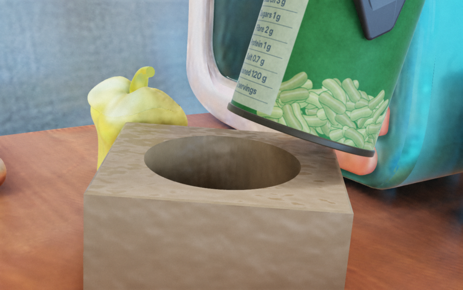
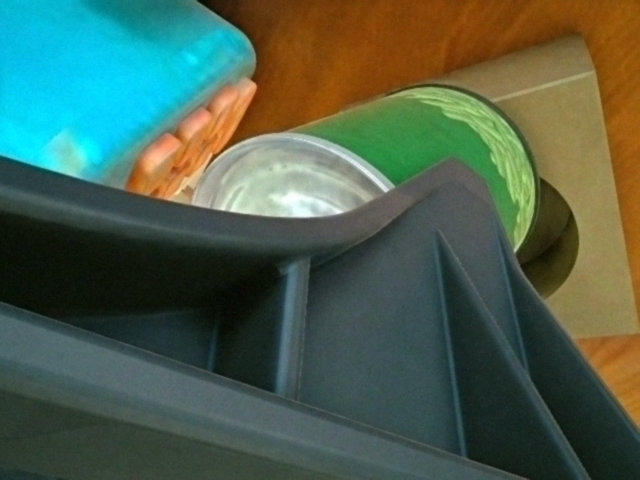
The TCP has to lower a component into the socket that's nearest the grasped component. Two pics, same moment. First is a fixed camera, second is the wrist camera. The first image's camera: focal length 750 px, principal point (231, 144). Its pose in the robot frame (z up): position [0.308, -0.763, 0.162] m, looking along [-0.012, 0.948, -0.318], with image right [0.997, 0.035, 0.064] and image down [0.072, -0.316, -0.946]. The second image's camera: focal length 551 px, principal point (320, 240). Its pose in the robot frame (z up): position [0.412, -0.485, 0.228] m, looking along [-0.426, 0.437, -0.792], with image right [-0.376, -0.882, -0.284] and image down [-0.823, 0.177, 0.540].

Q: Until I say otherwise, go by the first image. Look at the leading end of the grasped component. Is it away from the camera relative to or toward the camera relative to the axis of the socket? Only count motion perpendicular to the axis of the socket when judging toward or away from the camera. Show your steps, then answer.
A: The first image: leading end at (299, 132), socket at (222, 160)
The second image: leading end at (432, 188), socket at (476, 244)
Let g be the gap along the axis, d the offset away from the first image's camera, and s the offset to the right in the first image
s ≈ 33.3 mm
In the first image it looks 14.7 mm out along the axis: 0.94 g + 0.34 d - 0.02 s = 14.7
In the second image it looks -15.9 mm across the axis (right is positive): -0.95 d - 0.3 s = -15.9
Solving: g = 14.1 mm, d = 6.2 mm
Answer: away
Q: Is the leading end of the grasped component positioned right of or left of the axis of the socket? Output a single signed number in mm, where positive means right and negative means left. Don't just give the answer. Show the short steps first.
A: Leading end at (299, 132), socket at (222, 160)
Gap along the axis ≈ 14.1 mm
Pushed straight in, it lands at (296, 161)
Its miss has a component of 73.8 px right
Scale that way ≈ 2.22 px/mm
Offset = 73.8 / 2.22 = 33.2 mm
Answer: 33.2
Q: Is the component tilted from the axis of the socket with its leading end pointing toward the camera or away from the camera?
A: toward
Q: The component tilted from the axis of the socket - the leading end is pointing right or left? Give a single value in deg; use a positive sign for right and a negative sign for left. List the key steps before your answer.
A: Leading end at (299, 132)
50 mm back along its center line: (335, 24)
If it were straight, that would be at (310, 20)
The difference has a component of 27.1 px right
At about 2.31 px/mm, that's 27.1 / 2.31 = 11.7 mm
Its rear end leans asin(11.7 / 50) = 14° that way, so its leading end points left
Answer: -14
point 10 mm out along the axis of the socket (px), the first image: (224, 139)
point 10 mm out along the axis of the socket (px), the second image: (474, 260)
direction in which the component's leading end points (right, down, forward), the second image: [0.54, -0.35, 0.77]
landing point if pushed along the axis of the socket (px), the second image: (437, 170)
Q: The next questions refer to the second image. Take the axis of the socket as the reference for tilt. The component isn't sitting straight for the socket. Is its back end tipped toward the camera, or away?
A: Toward
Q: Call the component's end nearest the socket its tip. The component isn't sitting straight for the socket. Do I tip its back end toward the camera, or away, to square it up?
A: Away
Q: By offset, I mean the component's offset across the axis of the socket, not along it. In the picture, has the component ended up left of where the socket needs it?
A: Yes
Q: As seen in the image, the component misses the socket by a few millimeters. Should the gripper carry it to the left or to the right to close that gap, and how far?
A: To the right, 18.2 mm
